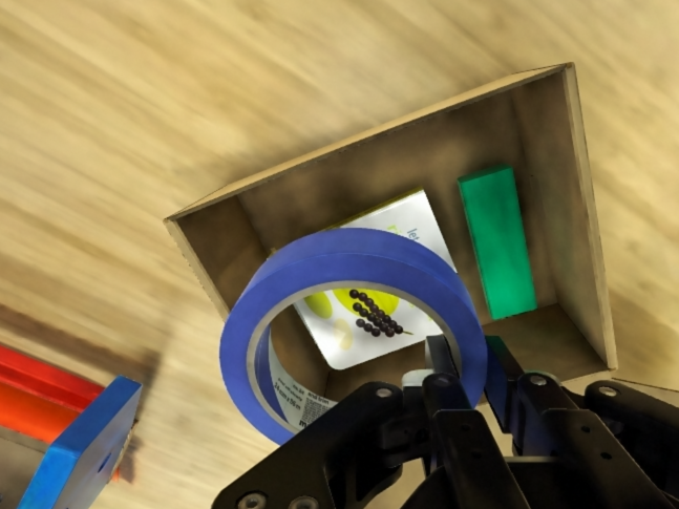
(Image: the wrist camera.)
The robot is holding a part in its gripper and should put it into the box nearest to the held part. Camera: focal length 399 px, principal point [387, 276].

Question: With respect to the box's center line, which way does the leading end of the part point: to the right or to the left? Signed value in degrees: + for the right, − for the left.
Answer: 0

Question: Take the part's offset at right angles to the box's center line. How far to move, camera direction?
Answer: 7 mm toward the camera.

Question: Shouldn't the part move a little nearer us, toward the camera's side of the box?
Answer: Yes

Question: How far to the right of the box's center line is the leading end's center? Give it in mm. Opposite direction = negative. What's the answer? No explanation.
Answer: -24

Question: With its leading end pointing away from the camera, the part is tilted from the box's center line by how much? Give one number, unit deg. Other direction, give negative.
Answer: -2

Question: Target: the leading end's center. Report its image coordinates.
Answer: [358, 338]

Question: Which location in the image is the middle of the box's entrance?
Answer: [411, 305]

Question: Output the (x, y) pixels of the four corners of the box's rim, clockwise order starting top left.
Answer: [171, 217], [558, 67], [611, 378], [317, 458]

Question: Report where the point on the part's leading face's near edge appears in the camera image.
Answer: [355, 226]

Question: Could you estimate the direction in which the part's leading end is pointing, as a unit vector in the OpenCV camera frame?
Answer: [0.00, -0.45, 0.89]

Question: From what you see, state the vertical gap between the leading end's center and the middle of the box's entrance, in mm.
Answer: 17

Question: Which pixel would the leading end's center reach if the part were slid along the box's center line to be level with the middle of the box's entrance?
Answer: [360, 319]

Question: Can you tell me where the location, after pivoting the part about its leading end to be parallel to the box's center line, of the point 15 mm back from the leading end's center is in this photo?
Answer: [356, 358]
